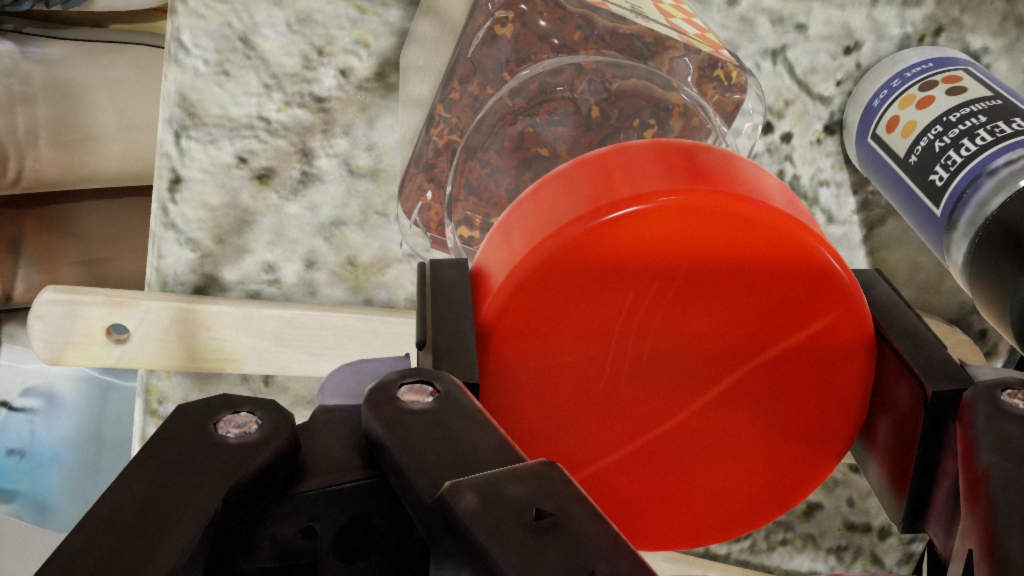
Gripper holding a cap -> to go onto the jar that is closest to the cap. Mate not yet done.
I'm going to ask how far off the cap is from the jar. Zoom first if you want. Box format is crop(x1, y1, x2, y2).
crop(360, 0, 920, 560)
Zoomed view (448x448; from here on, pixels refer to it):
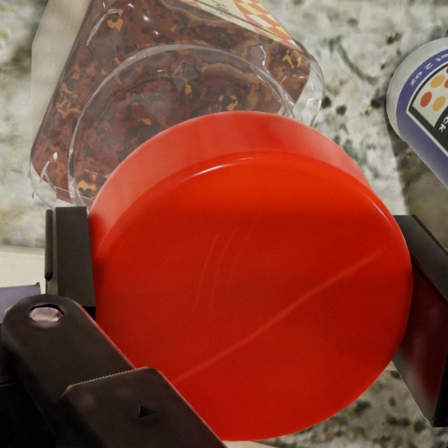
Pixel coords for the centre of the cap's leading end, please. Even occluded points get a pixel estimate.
(229,253)
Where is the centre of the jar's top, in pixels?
(199,202)
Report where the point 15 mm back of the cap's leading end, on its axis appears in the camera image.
(243,292)
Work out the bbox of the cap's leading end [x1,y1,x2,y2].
[81, 109, 377, 379]
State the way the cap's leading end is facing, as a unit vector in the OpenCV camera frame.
[-0.05, -0.42, 0.91]
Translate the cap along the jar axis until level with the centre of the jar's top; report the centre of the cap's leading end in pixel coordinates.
(215,214)
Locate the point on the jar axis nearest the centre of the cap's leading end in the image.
(212,240)
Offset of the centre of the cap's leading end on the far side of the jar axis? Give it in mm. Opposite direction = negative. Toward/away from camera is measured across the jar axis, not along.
4
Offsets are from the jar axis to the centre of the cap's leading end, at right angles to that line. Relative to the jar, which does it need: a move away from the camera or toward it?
toward
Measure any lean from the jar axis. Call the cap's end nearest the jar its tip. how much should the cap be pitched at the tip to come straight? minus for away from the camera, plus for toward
+4°
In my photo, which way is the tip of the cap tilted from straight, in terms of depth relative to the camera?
Away from the camera
